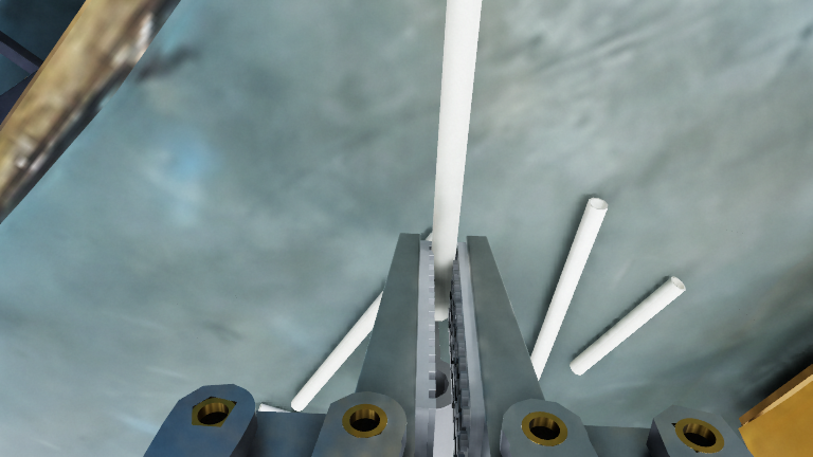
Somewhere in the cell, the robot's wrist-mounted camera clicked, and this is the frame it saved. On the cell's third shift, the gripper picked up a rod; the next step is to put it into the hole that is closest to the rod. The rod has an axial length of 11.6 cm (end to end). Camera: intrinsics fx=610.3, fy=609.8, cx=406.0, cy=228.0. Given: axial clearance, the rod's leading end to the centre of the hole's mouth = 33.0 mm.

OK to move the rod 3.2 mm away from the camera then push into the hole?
Not yet. Swing the rod's tail end 4° away from the camera, pivoting on its leading end. Then make that move, and guide it straight in.
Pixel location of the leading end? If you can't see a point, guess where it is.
(438, 312)
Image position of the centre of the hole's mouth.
(431, 382)
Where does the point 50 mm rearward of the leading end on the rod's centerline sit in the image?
(452, 143)
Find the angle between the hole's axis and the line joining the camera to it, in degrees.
36°
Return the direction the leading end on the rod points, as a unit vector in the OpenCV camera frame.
[-0.02, 0.72, 0.69]
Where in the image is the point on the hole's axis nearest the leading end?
(437, 302)
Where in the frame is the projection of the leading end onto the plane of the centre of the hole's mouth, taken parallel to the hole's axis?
(431, 392)
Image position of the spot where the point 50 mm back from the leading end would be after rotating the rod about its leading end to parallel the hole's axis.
(453, 134)
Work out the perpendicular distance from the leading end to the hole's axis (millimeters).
3.2 mm
